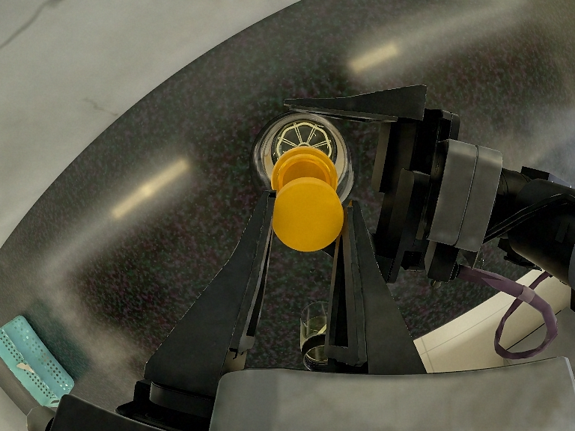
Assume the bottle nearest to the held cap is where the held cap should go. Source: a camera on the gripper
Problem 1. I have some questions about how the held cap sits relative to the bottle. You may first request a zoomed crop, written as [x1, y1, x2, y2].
[230, 100, 420, 290]
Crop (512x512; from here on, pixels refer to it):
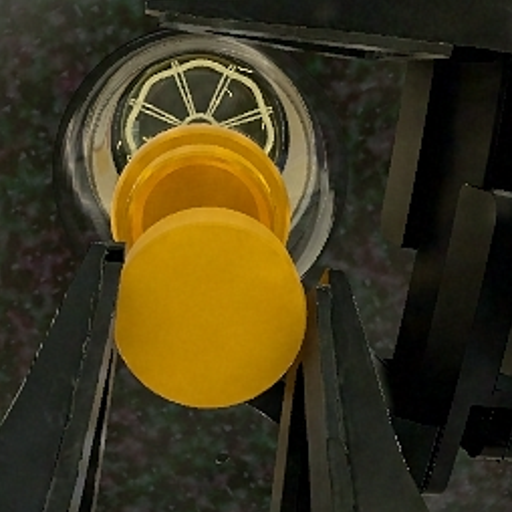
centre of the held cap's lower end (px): [208, 296]
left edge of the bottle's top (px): [122, 228]
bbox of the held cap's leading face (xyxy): [117, 206, 298, 381]
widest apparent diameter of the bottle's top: 157 px
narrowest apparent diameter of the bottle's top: 153 px
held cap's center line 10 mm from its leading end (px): [209, 314]
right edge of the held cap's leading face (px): [298, 298]
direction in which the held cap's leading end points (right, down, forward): [0.05, -0.28, 0.96]
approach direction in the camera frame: [0.05, -0.27, 0.96]
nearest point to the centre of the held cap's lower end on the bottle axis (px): [201, 231]
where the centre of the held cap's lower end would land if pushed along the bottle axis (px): [208, 293]
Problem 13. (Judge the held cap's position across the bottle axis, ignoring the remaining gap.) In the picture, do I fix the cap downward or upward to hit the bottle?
Fix it upward in the picture.
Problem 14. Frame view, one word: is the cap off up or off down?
down
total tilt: 1 degree
